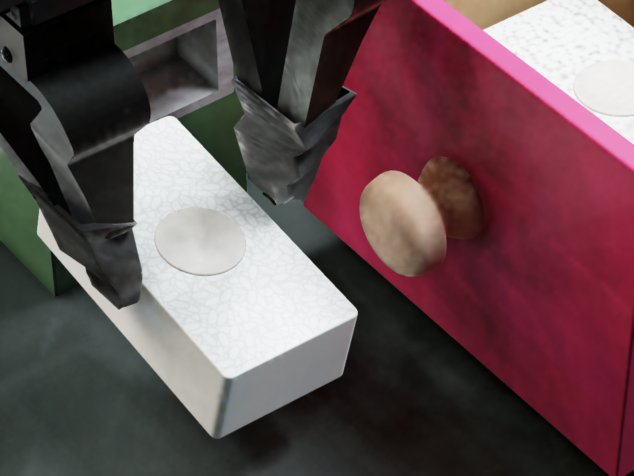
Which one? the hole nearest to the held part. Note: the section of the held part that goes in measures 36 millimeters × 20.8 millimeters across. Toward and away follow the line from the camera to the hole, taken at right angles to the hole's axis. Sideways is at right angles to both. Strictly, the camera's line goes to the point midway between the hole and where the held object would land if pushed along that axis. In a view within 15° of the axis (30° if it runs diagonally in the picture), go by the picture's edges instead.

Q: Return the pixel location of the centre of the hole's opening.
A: [152, 84]

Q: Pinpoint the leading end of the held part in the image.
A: [102, 171]

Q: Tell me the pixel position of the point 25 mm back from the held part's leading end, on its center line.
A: [166, 242]

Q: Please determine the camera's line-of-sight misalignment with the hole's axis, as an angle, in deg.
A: 49°

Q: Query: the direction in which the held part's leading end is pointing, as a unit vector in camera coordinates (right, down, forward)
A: [-0.61, -0.64, 0.47]

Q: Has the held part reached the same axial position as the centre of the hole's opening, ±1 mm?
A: no

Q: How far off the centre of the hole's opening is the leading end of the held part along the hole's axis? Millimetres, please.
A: 13.8 mm

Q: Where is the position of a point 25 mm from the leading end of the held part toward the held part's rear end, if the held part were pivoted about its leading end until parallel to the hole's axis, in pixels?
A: [164, 231]

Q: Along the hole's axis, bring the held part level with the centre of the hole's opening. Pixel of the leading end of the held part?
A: [69, 140]

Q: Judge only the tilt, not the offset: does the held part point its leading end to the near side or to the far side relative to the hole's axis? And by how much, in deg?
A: near side, 8°

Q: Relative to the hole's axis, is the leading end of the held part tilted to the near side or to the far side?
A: near side

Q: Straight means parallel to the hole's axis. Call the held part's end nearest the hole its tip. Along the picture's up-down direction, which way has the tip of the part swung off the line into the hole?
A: Upward

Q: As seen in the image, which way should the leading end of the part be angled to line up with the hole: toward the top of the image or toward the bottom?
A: bottom

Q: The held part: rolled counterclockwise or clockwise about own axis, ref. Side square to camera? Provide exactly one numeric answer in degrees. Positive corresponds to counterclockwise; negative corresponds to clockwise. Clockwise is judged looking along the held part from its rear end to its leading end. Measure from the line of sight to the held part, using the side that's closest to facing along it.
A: -33

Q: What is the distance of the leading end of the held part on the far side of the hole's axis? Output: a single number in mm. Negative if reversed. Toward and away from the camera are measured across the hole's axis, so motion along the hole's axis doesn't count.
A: -8.1

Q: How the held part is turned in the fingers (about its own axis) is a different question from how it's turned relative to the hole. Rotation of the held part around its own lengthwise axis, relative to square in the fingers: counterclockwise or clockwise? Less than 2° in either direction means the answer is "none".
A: clockwise

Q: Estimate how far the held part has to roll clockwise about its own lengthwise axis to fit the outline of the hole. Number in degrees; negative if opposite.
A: -5
